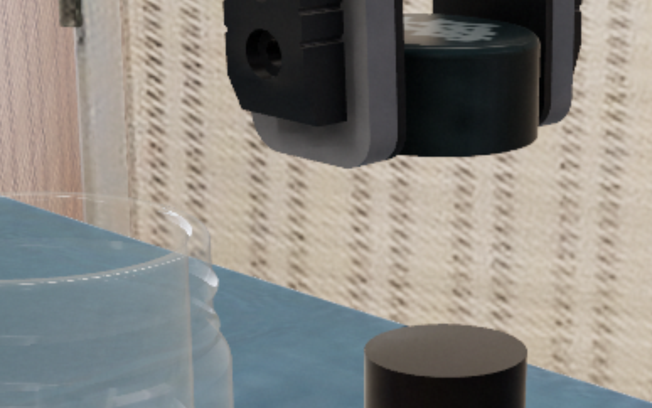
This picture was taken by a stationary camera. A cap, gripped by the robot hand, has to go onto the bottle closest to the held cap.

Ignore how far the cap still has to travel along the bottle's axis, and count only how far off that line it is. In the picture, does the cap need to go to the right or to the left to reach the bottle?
It needs to go to the right.
